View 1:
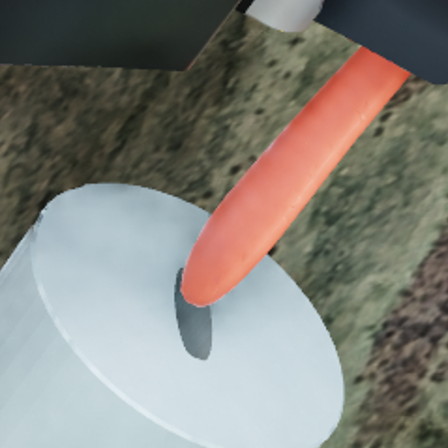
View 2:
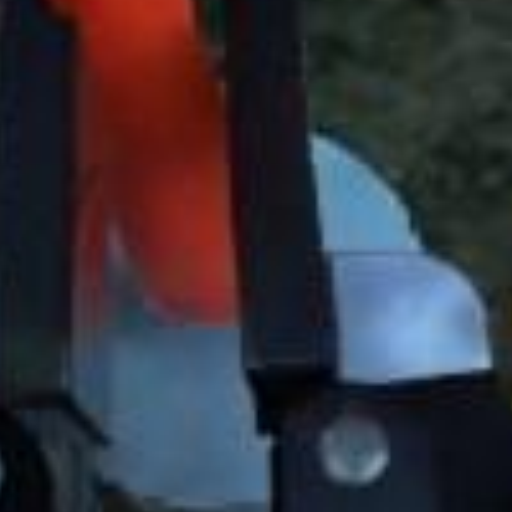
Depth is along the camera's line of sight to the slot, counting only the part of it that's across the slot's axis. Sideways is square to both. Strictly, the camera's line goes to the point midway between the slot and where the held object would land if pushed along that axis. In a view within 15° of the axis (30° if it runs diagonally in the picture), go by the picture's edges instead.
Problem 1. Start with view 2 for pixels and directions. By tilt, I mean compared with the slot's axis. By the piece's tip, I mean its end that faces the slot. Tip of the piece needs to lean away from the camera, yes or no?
Yes
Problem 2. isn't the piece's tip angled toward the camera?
yes
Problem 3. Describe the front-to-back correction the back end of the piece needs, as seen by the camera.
Leaning toward the camera
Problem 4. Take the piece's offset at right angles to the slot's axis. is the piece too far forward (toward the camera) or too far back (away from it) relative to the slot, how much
too far forward, 4.6 mm
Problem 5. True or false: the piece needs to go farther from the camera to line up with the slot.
True
